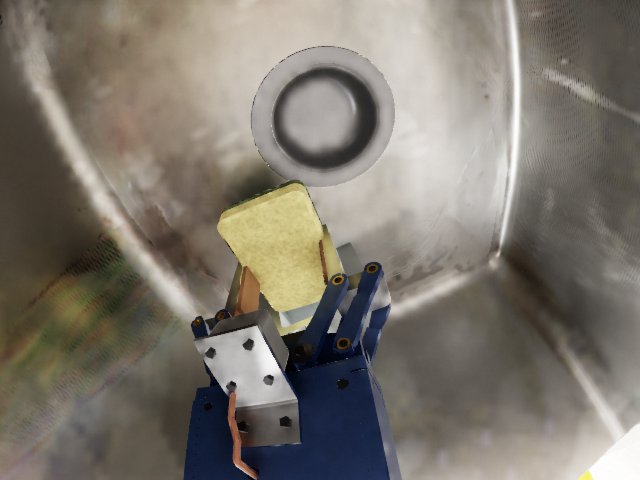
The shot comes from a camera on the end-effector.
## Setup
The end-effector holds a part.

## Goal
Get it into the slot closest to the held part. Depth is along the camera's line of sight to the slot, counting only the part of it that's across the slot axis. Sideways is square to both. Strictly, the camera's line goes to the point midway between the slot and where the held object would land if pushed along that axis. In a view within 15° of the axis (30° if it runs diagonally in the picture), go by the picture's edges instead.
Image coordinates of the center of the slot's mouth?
[315, 303]
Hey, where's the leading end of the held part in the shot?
[311, 295]
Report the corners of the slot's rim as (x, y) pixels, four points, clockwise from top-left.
[278, 307], [346, 277], [355, 297], [282, 328]
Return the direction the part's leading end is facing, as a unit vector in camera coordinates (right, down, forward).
[0.34, 0.74, 0.57]
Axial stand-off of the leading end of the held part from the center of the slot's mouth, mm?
3.3 mm
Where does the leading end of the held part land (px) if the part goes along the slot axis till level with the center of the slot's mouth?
[312, 298]
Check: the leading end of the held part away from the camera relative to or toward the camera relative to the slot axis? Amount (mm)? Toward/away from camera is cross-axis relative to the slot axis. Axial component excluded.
6.2 mm away
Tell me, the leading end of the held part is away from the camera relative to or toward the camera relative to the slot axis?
away
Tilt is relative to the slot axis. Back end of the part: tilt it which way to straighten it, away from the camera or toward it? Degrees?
Toward the camera, 4°
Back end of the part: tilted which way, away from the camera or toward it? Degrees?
Away from the camera, 4°
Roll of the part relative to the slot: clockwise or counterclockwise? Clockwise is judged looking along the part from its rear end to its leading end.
clockwise
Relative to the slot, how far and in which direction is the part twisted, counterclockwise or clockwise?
It's twisted 8° clockwise.
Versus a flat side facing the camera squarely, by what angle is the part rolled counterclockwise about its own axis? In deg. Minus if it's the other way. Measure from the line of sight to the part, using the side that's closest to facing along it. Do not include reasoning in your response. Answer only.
-18
